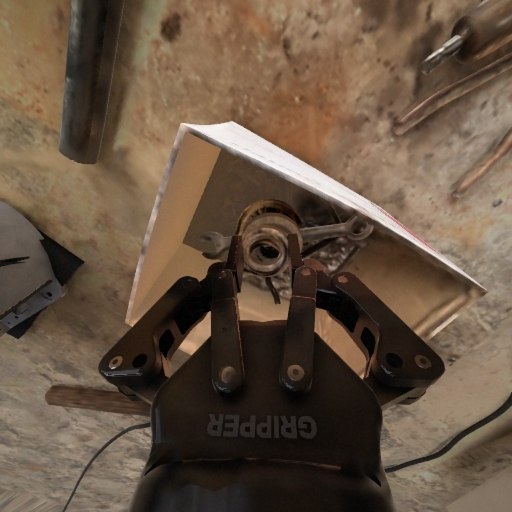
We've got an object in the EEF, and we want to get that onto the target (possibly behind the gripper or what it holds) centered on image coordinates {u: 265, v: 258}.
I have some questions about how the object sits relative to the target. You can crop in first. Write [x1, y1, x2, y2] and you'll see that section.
[200, 180, 330, 310]
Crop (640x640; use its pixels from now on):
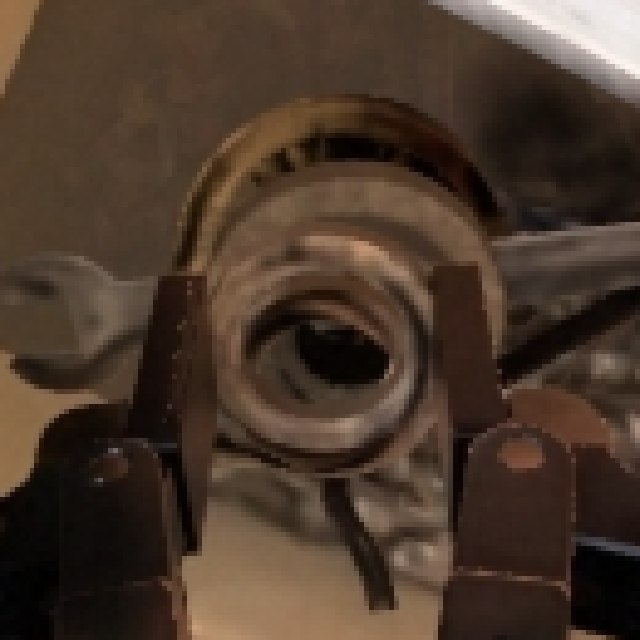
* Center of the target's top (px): (323,387)
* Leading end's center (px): (323,332)
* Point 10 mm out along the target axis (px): (322,417)
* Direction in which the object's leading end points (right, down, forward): [0.05, -0.48, 0.88]
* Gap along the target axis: 16 mm
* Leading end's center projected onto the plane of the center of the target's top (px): (323,287)
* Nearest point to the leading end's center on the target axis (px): (322,437)
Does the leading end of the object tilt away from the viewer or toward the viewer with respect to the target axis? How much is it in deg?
Away, 1.2°
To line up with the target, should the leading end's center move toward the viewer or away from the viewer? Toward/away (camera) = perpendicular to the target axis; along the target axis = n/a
Away
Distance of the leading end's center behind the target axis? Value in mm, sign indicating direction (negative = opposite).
-19
